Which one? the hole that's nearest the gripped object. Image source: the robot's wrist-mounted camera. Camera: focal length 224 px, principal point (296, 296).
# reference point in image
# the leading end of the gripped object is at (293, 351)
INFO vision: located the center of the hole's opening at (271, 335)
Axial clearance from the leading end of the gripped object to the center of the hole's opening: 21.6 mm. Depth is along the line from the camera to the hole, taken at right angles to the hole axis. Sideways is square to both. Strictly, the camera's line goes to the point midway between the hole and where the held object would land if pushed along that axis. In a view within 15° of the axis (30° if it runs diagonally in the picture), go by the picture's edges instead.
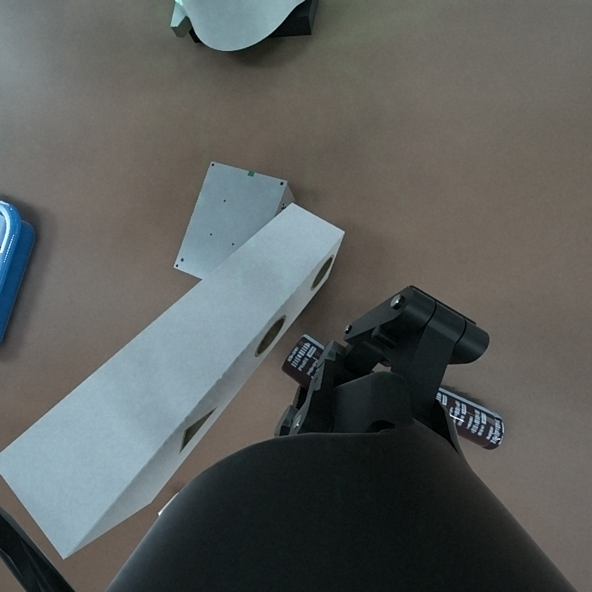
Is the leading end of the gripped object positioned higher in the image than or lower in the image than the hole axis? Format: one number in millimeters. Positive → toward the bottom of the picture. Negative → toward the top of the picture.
0
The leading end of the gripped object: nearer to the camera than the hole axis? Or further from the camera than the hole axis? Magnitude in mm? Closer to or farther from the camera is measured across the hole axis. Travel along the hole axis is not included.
Unclear from this view: somewhere between 6 mm nearer and 11 mm further. A closer look or another angle would help.
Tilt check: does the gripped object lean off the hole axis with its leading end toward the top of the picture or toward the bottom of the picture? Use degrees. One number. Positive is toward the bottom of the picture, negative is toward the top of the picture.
0
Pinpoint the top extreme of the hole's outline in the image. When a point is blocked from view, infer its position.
(283, 318)
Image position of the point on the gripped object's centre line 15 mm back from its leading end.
(309, 363)
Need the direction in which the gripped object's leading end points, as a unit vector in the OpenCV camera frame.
[-0.82, -0.53, 0.23]
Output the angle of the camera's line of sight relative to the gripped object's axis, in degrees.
84
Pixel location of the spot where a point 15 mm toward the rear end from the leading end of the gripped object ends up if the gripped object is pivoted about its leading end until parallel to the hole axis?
(309, 363)
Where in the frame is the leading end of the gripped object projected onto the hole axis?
(293, 352)
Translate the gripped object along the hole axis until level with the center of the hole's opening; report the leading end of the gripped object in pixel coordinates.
(270, 335)
